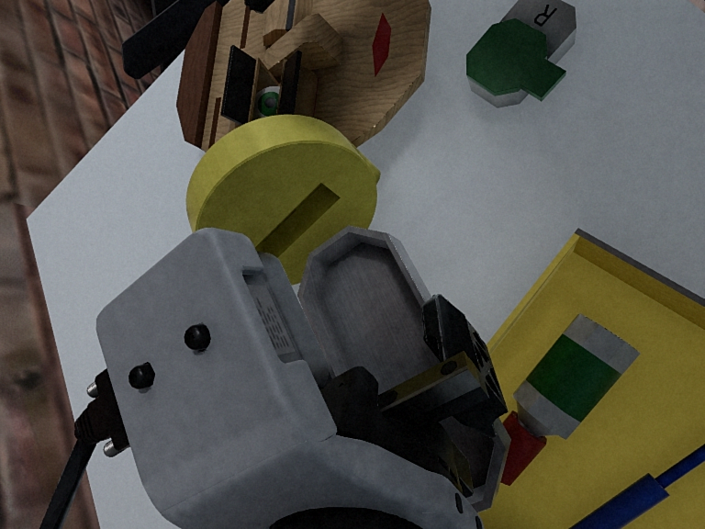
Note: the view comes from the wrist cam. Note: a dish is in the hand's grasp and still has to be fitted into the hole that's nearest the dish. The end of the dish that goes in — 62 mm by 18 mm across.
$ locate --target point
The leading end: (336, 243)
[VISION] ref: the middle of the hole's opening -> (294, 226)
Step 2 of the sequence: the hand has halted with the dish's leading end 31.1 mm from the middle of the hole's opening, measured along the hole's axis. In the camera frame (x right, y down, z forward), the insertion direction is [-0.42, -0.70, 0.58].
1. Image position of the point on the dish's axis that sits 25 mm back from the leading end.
(354, 280)
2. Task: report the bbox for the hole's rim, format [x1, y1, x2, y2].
[248, 182, 340, 264]
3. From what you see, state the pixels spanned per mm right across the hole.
1.6
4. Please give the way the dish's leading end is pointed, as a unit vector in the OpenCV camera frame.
[-0.40, -0.83, 0.38]
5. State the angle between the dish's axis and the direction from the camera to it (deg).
64
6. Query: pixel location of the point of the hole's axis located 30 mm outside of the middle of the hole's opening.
(312, 259)
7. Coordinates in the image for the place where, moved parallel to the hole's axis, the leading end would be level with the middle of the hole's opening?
(315, 209)
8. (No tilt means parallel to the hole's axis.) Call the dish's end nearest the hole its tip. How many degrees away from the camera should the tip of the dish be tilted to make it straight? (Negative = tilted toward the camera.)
13°
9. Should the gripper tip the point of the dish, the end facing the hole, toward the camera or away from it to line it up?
Away from it
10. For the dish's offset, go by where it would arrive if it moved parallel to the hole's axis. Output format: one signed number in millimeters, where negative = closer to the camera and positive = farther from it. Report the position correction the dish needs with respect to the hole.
4
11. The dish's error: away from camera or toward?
Toward the camera.
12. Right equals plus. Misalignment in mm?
17 mm
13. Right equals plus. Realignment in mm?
-17 mm
